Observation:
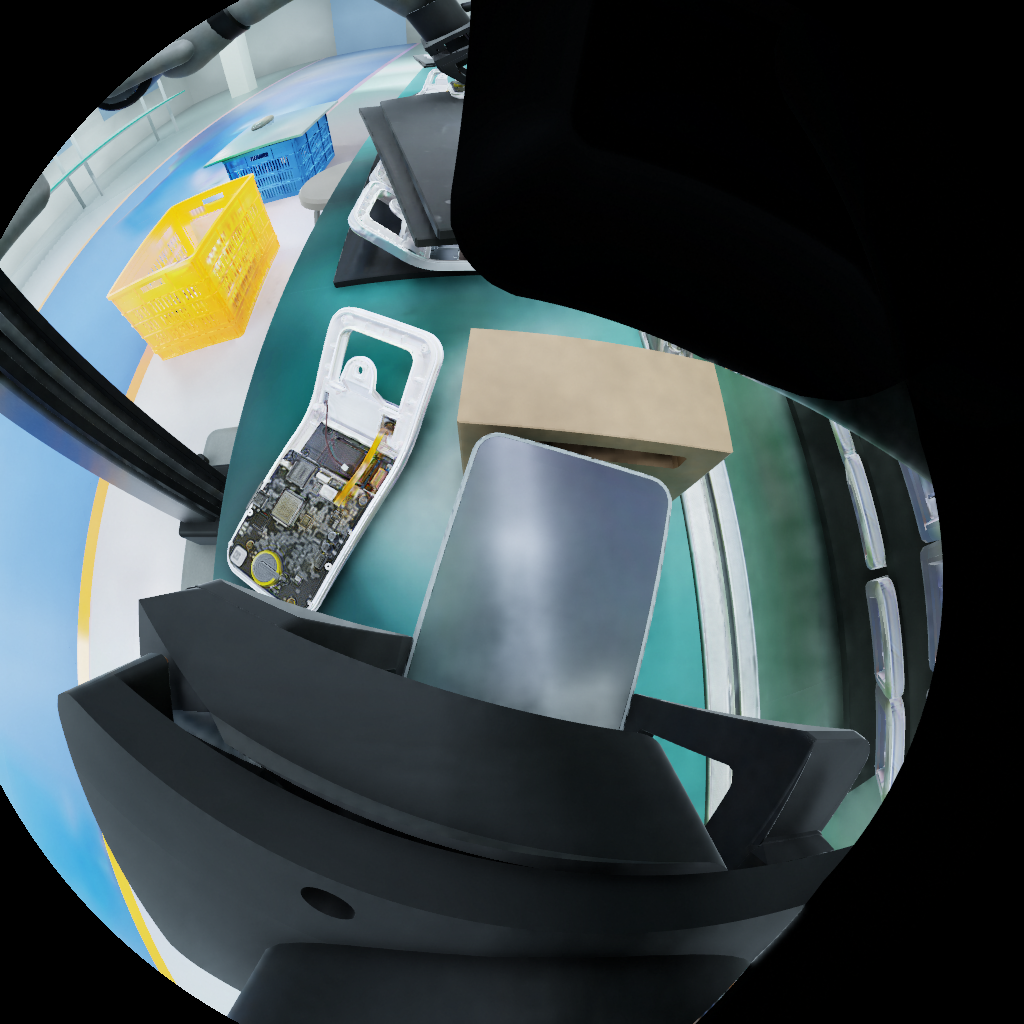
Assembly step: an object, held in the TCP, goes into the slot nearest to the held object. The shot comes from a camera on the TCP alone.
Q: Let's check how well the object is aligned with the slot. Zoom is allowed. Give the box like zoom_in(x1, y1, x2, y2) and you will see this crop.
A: zoom_in(270, 270, 750, 750)
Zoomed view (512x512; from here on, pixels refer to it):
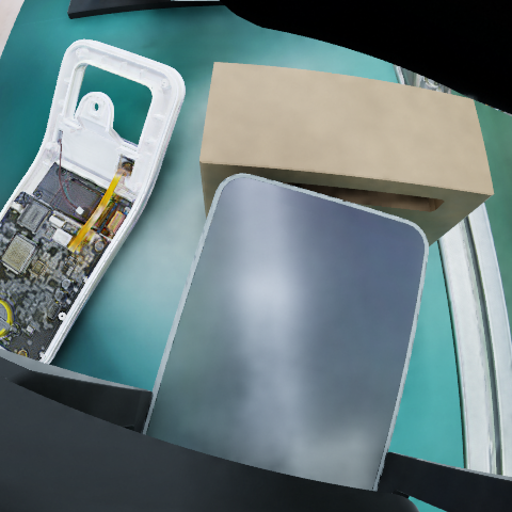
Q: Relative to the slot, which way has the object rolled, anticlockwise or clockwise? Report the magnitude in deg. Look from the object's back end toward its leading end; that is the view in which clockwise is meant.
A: 0°
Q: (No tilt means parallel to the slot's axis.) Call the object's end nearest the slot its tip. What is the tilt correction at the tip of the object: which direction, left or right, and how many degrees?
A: Left, 12°
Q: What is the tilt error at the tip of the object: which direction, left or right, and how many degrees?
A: Right, 12°
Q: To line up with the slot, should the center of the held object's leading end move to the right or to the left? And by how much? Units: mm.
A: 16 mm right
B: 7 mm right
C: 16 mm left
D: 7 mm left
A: B
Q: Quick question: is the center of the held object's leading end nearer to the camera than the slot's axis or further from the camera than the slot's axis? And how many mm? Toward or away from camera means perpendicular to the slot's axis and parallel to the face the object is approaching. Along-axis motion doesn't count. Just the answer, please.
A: Nearer, 13 mm
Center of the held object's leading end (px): x=328, y=201
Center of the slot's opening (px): x=348, y=195
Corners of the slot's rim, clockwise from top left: x=247, y=178, x=446, y=200, x=433, y=212, x=246, y=193
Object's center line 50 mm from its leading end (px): x=292, y=348
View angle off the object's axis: 64°
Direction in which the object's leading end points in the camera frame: [0.26, -0.92, 0.28]
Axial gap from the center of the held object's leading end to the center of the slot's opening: 8 mm
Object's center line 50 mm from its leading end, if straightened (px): x=327, y=352
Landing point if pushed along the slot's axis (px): x=328, y=179
